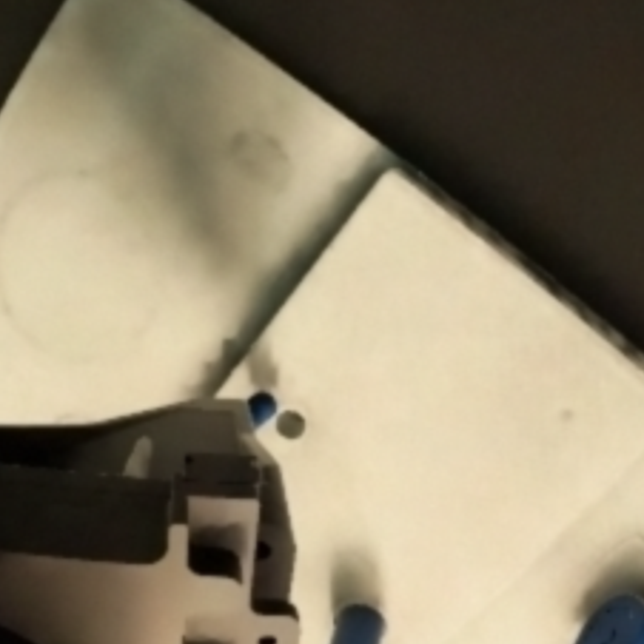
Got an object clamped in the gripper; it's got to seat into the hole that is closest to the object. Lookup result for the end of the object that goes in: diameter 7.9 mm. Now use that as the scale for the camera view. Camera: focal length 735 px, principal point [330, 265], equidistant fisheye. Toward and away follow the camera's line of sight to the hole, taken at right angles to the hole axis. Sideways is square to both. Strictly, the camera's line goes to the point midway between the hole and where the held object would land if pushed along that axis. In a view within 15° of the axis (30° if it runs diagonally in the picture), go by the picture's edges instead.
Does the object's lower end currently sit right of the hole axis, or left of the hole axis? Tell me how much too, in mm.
Left, 9 mm
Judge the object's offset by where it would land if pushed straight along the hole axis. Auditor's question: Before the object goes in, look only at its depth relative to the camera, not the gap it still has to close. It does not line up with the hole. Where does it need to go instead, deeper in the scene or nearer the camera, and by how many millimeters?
Deeper in the scene, 5 mm
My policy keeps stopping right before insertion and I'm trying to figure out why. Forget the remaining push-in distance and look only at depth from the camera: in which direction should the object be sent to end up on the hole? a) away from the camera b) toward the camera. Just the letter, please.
a
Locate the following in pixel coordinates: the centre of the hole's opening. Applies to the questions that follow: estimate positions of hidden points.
[290, 425]
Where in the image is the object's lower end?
[264, 404]
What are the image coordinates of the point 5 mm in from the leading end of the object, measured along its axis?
[256, 410]
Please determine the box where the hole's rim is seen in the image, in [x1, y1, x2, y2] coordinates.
[275, 410, 305, 439]
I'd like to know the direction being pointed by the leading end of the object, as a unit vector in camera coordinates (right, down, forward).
[0.32, -0.17, 0.93]
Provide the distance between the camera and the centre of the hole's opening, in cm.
21.2 cm
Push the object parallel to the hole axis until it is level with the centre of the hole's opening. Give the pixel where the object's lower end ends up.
[269, 396]
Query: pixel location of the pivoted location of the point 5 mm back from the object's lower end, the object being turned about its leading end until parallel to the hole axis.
[259, 411]
